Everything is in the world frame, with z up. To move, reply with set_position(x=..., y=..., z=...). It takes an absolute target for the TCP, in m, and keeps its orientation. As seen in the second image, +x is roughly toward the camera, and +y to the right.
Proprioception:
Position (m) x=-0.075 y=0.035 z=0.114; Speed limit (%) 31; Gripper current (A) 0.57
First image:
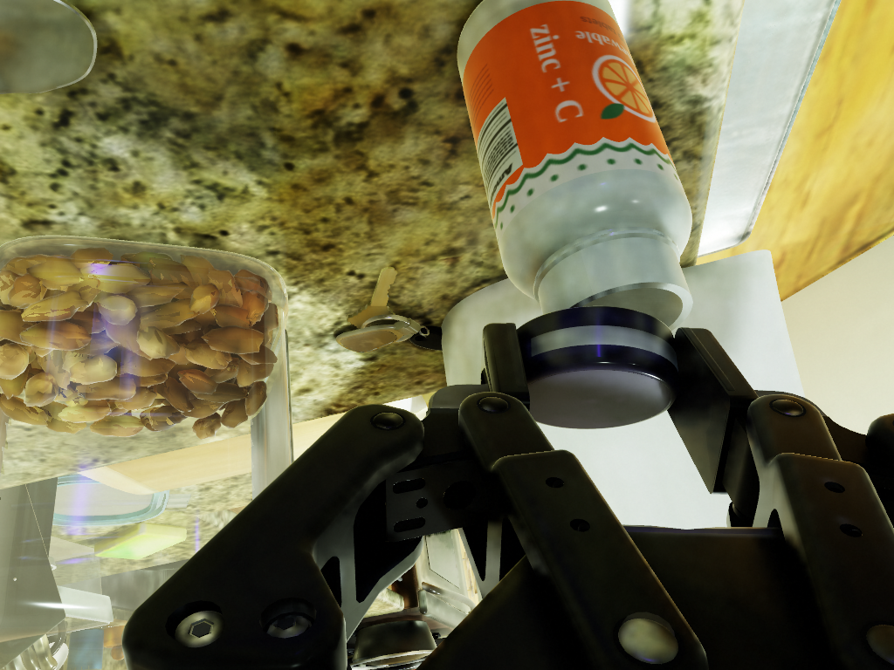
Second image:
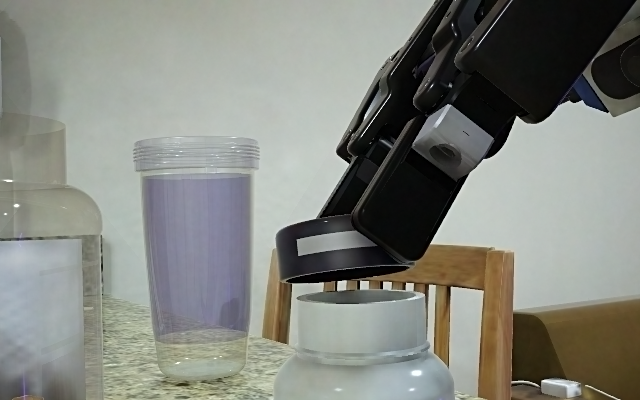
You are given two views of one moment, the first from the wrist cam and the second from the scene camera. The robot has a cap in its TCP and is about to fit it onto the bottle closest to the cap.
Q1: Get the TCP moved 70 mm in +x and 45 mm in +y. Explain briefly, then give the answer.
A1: Now at x=-0.075 y=0.035 z=0.114
Move by x=0.070 y=0.045 z=0.000
x: -0.075 + 0.070 = -0.005
y: 0.035 + 0.045 = 0.080
z: 0.114 + 0.000 = 0.114
Answer: set_position(x=-0.005, y=0.080, z=0.114)
